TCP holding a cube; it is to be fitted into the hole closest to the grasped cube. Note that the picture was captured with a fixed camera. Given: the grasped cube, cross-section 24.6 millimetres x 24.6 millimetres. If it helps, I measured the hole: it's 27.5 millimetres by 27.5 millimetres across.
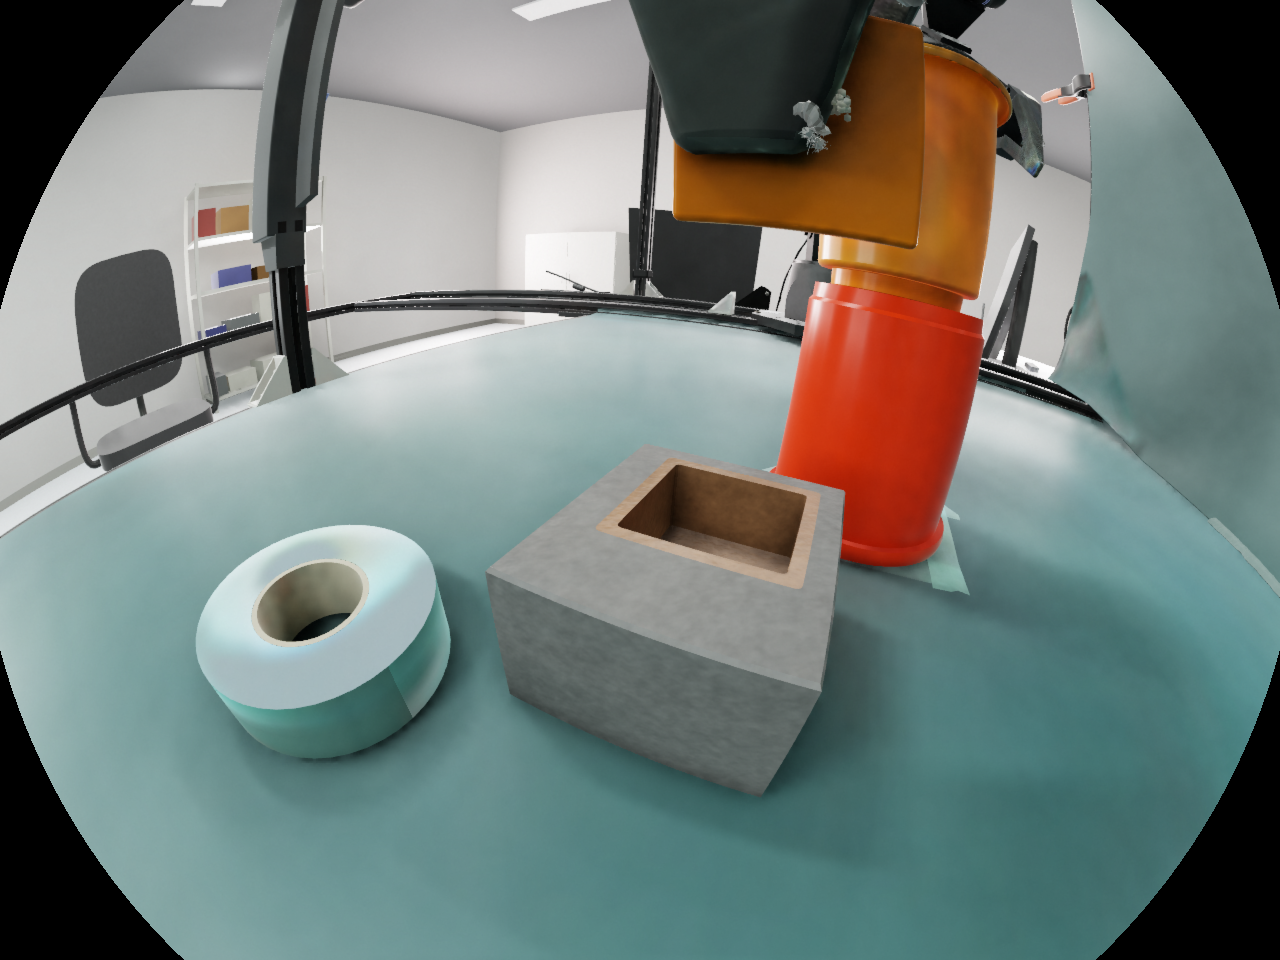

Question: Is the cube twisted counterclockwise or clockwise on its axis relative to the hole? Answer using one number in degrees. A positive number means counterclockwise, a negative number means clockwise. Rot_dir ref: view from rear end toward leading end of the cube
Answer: 13
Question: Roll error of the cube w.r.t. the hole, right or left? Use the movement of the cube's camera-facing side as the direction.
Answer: right
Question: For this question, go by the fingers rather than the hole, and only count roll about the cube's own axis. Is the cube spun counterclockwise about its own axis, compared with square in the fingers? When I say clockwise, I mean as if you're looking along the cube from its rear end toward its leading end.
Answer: yes
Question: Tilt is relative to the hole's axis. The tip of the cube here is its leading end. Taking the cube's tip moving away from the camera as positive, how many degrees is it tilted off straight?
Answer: 6°
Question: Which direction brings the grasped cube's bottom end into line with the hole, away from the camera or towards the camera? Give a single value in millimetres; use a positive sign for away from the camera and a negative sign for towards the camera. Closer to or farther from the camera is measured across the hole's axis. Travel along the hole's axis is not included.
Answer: 12
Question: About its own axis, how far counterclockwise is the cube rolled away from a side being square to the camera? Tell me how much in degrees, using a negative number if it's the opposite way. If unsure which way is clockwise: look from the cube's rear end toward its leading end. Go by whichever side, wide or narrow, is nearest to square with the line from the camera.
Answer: 5
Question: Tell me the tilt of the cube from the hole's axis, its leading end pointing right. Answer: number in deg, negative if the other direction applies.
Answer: 1
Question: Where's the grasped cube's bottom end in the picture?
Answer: x=787, y=229
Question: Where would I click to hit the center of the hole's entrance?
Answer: x=722, y=509
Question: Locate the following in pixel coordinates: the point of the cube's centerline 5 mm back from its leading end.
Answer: x=789, y=190
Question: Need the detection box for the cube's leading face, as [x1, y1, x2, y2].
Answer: [671, 220, 918, 251]
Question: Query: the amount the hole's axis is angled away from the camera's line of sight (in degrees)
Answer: 61°
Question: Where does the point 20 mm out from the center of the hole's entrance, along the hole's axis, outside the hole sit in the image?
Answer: x=738, y=398
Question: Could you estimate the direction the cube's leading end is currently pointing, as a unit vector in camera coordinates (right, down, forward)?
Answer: [0.00, 0.85, 0.53]
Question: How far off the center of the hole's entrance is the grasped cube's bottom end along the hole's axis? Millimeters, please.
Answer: 46 mm
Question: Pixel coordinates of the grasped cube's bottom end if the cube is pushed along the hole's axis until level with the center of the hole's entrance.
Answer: x=739, y=551
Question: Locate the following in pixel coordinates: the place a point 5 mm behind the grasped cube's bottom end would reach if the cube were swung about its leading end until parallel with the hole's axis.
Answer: x=790, y=190
